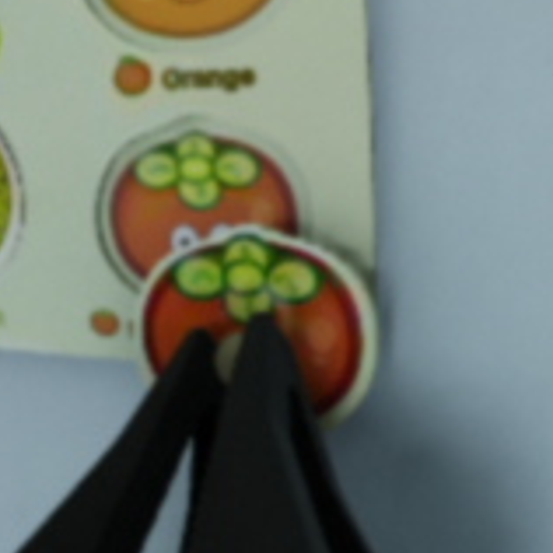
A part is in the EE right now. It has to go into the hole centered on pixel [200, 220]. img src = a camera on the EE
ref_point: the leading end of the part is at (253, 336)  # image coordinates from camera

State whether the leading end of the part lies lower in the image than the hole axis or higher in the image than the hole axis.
Lower
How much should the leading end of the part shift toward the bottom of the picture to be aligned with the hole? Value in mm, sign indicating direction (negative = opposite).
-20.3
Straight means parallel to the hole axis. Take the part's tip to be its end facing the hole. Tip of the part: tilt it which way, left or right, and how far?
4° to the left
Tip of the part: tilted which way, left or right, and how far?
4° to the right
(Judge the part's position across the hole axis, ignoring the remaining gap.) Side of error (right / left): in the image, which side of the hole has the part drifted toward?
Right
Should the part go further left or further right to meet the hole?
left
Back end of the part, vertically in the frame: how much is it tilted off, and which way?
6°, up
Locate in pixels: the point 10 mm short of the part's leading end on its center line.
(237, 346)
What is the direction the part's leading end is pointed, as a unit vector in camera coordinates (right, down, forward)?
[0.33, 0.03, 0.94]
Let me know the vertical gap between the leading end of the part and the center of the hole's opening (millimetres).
21.3
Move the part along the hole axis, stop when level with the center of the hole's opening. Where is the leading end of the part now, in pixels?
(274, 307)
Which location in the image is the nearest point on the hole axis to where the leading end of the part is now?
(170, 238)
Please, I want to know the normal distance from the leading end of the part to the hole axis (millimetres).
27.2
